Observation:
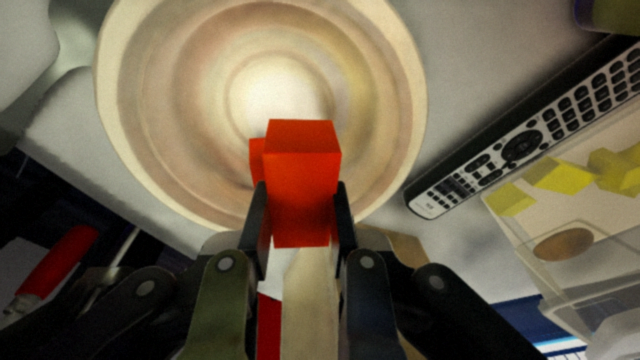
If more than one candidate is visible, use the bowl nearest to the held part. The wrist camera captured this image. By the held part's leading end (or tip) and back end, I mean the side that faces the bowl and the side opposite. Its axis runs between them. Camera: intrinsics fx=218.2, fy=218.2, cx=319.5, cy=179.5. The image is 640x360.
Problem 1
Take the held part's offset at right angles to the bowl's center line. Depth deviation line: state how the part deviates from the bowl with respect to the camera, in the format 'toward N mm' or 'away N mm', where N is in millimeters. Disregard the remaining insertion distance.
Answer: away 7.8 mm

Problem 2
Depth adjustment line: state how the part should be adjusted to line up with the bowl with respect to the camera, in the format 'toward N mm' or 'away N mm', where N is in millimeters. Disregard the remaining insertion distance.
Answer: toward 7.8 mm

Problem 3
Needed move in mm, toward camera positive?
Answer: 7.8 mm

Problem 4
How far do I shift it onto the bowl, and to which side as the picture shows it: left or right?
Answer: 11.2 mm to the left

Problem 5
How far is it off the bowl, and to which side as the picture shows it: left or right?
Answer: 11.2 mm to the right

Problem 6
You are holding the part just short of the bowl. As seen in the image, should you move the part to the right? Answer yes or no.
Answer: No
